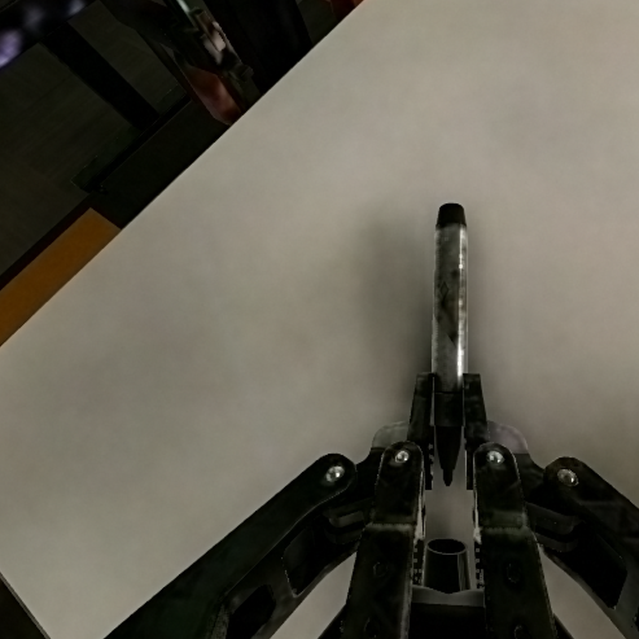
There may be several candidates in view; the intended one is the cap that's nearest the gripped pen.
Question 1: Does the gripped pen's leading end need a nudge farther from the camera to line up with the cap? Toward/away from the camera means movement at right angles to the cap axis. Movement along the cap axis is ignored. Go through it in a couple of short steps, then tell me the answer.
Leading end at (447, 486), cap at (446, 545)
Gap along the axis ≈ 18.2 mm
Pushed straight in, it lands at (446, 541)
Its miss has a component of 4.6 px farther from the camera
Scale that way ≈ 1.02 px/mm
Offset = 4.6 / 1.02 = 4.5 mm
Final answer: no

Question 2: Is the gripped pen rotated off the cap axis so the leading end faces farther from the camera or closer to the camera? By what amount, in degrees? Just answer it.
farther, 8 degrees

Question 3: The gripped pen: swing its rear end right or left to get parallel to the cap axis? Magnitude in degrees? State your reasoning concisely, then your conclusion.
Leading end at (447, 486)
50 mm back along its center line: (449, 358)
If it were straight, that would be at (450, 360)
The difference has a component of 1.0 px left
At about 2.26 px/mm, that's 1.0 / 2.26 = 0.4 mm
Its rear end leans asin(0.4 / 50) = 0° that way
Final answer: 0 degrees
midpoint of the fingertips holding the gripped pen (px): (448, 391)
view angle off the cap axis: 72 degrees
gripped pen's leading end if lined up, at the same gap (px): (447, 489)
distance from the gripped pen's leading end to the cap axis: 4.5 mm
